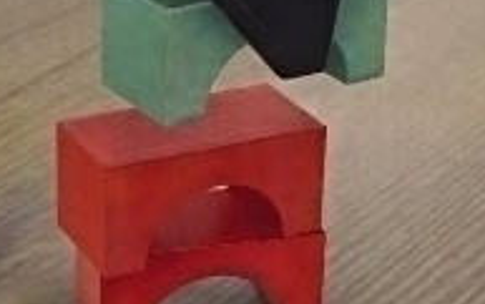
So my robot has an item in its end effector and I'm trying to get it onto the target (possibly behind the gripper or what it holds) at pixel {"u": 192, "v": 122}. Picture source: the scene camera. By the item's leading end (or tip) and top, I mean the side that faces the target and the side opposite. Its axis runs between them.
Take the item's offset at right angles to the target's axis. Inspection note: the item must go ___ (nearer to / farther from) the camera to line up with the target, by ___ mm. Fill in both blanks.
Farther from, 3 mm
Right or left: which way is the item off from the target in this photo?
It's off to the right.
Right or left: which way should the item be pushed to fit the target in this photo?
It should be pushed to the left.
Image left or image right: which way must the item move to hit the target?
Image left
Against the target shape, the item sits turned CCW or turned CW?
CCW
